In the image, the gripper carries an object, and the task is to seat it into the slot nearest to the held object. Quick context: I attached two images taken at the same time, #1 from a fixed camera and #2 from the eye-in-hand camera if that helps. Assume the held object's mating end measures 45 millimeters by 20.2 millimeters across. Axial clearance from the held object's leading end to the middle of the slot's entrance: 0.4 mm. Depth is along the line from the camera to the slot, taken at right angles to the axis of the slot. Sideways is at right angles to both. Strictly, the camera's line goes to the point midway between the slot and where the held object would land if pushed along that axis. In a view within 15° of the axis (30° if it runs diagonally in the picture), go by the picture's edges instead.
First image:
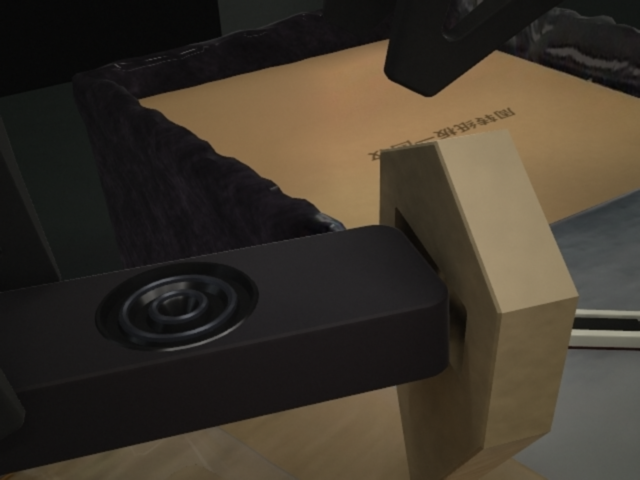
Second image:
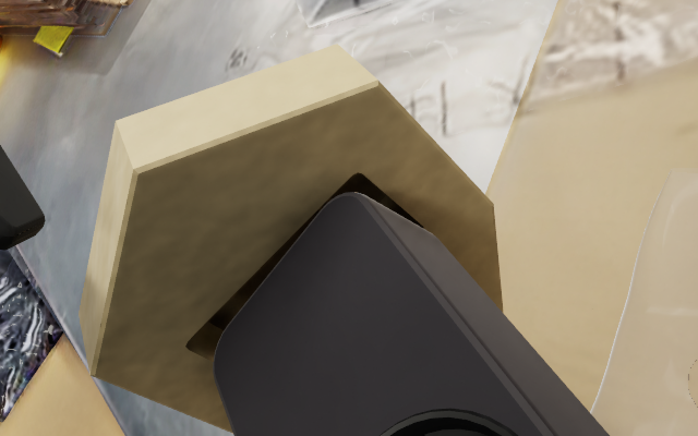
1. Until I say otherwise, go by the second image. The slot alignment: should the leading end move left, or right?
left

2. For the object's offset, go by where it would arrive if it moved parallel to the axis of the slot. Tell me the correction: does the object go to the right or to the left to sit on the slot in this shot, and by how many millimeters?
To the left, 0.9 millimeters

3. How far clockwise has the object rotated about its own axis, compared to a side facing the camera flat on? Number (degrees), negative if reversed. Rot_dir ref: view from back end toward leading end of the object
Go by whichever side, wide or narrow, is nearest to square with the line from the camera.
-27.3

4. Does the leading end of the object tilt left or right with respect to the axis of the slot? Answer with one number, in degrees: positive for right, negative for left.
1.1

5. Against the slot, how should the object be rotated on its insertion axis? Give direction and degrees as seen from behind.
Clockwise 7.7°

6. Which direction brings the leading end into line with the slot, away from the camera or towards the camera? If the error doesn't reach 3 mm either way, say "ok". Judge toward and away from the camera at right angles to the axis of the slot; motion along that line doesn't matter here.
ok
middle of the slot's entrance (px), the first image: (425, 287)
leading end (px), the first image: (425, 288)
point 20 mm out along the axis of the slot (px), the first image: (352, 302)
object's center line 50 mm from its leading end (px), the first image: (234, 324)
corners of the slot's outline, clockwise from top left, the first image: (394, 204), (468, 310), (460, 380), (393, 268)
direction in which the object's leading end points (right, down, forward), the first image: [0.97, -0.16, 0.20]
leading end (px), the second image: (310, 282)
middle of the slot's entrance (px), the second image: (306, 285)
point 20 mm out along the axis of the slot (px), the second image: (347, 354)
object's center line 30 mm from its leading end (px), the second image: (373, 393)
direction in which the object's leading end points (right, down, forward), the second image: [-0.38, -0.53, 0.76]
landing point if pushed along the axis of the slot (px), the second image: (309, 281)
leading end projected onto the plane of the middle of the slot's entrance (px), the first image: (427, 288)
